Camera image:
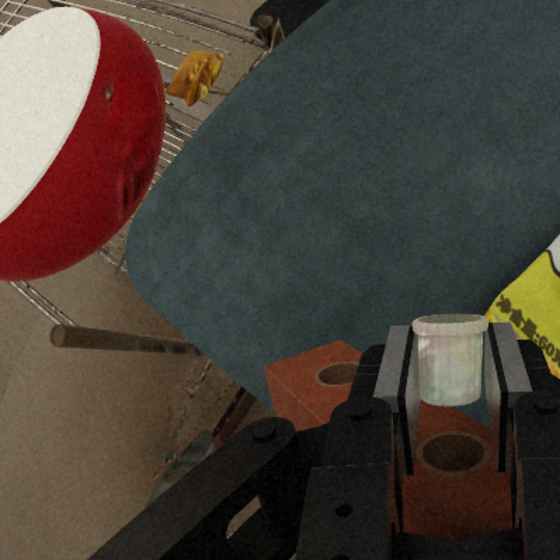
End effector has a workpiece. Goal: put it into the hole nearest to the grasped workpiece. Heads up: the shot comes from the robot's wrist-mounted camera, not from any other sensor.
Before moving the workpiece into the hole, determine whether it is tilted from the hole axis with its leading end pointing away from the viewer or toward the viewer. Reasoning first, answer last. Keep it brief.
Leading end at [450, 399]
20 mm back along its center line: [447, 326]
If it were straight, that would be at [447, 331]
The difference has a component of 6.7 px away from the viewer
At about 1.46 px/mm, that's 6.7 / 1.46 = 4.6 mm
Its rear end leans asin(4.6 / 20) = 13° that way, so its leading end points toward the viewer
Answer: toward
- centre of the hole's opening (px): [453, 451]
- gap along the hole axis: 17.5 mm
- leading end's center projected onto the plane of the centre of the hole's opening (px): [452, 451]
